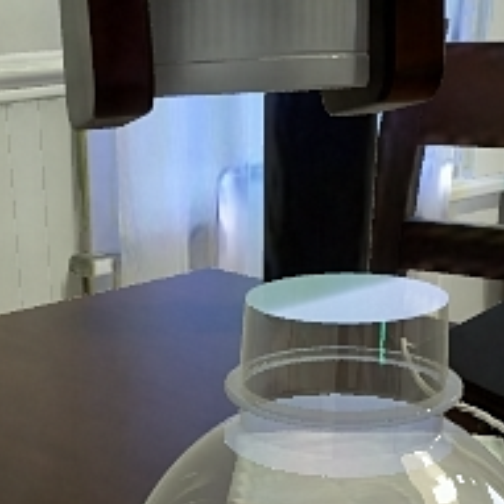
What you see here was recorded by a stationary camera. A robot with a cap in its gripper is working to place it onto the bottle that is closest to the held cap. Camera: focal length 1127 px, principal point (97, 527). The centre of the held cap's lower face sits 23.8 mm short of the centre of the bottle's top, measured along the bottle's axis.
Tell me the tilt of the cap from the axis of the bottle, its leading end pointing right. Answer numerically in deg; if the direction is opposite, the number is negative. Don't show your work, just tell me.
1
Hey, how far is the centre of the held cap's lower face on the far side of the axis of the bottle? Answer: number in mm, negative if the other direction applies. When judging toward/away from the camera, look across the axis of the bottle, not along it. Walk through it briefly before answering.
Leading end at (243, 92), bottle at (345, 296)
Gap along the axis ≈ 23.8 mm
Pushed straight on, it lands at (242, 291)
Its miss has a component of 5.7 px to the far side
Scale that way ≈ 1.97 px/mm
Offset = 5.7 / 1.97 = 2.9 mm
Answer: 2.9
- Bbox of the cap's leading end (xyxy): [122, 85, 368, 98]
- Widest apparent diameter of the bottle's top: 205 px
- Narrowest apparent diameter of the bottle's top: 50 px
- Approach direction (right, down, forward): [0.05, 0.90, 0.43]
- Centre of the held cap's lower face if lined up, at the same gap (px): (354, 90)
